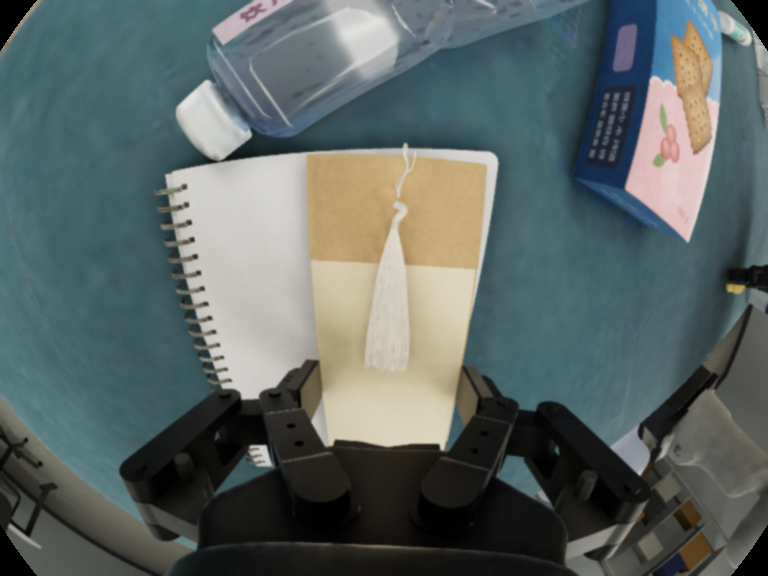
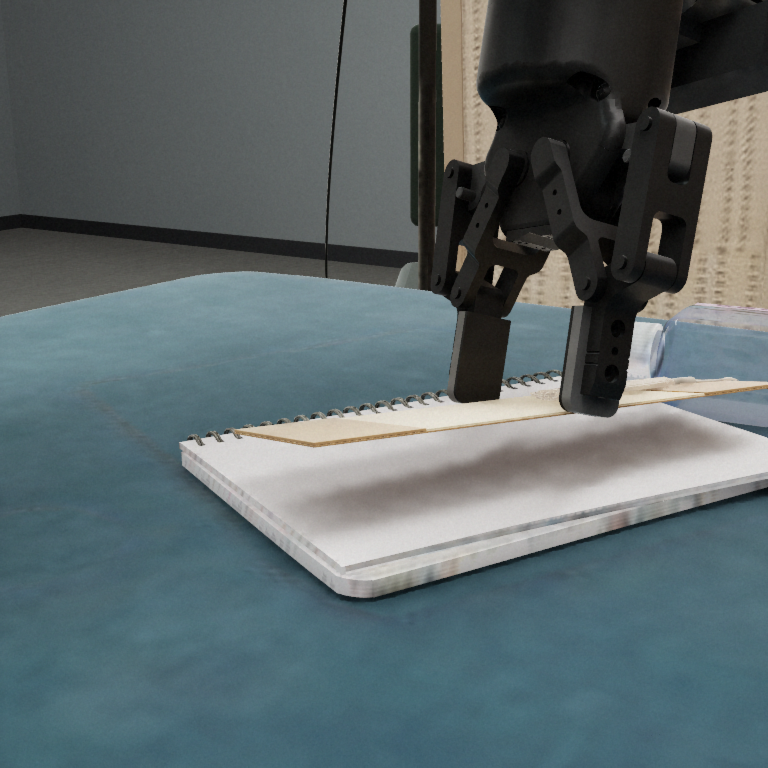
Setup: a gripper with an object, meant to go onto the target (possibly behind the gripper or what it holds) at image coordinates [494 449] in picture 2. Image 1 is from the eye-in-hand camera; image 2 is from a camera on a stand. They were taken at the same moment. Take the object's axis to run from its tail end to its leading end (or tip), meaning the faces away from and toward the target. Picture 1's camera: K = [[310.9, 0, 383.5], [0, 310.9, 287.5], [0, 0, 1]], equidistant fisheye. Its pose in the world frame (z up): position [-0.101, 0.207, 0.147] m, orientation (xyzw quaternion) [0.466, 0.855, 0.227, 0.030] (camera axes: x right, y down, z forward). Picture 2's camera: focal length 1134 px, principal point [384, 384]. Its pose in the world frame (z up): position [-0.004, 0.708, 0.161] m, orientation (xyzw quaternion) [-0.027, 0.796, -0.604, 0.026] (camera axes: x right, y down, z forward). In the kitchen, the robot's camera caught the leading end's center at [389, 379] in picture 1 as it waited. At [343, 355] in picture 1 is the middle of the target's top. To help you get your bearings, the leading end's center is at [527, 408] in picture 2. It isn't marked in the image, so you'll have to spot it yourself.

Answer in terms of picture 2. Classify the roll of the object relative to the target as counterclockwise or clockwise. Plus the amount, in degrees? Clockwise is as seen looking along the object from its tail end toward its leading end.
1° clockwise
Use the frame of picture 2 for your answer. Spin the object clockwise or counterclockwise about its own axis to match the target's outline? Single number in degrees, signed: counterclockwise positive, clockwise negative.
1
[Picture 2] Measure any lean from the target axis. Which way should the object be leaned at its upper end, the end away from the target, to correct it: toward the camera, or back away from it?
Toward the camera
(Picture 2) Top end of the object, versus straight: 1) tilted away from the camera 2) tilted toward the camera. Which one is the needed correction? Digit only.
2
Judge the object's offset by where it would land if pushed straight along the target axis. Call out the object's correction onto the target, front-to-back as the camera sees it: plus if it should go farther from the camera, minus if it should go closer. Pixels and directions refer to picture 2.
+17 mm
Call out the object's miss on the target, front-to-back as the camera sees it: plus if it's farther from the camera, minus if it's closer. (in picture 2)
-17 mm
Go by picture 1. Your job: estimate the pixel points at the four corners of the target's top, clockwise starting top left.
[170, 163], [497, 153], [448, 449], [255, 466]
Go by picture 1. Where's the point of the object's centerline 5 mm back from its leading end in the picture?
[389, 385]
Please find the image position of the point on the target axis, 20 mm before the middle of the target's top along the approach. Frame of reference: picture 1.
[345, 378]
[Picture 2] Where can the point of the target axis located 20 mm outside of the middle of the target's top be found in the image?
[495, 402]
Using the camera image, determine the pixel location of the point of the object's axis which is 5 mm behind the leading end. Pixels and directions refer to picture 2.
[527, 396]
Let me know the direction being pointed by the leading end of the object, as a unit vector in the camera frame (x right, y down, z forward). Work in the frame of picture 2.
[0.07, 1.00, 0.07]
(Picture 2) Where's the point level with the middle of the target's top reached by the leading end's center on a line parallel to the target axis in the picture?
[526, 465]
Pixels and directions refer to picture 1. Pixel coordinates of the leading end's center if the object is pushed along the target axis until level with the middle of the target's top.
[382, 352]
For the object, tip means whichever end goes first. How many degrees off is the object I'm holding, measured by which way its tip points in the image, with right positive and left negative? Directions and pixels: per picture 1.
12°
